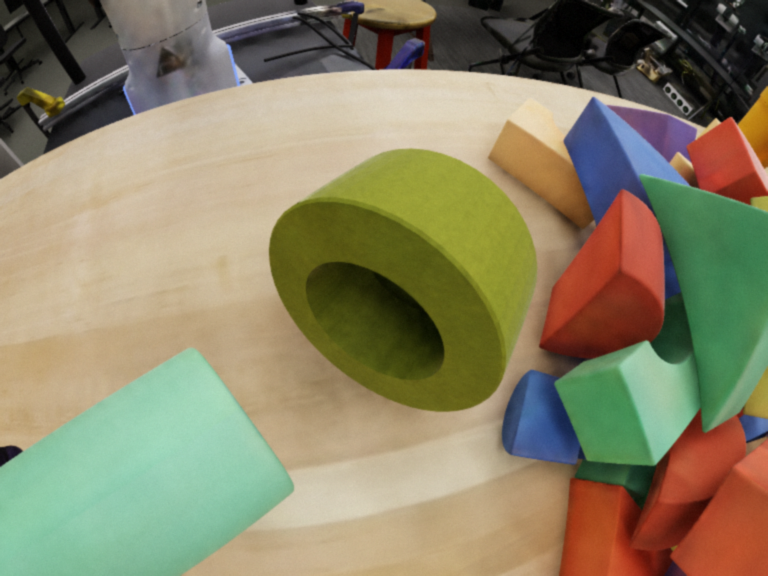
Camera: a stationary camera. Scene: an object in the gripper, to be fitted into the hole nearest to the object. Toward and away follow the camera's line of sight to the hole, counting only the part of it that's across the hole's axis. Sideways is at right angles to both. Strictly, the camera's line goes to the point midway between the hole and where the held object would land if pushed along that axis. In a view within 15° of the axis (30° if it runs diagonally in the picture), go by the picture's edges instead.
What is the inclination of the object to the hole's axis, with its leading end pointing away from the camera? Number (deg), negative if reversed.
2.3
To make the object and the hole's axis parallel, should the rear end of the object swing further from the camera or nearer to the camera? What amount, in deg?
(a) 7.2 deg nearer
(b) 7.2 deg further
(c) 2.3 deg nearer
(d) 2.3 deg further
d
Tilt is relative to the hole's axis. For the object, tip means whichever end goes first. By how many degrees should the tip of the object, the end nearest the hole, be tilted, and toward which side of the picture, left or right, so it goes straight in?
12.3° to the left
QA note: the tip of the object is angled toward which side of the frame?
Right
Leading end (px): [239, 419]
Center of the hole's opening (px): [368, 327]
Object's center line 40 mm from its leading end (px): [94, 517]
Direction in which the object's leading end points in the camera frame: [0.65, -0.43, 0.63]
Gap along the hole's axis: 36.7 mm
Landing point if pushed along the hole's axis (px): [340, 309]
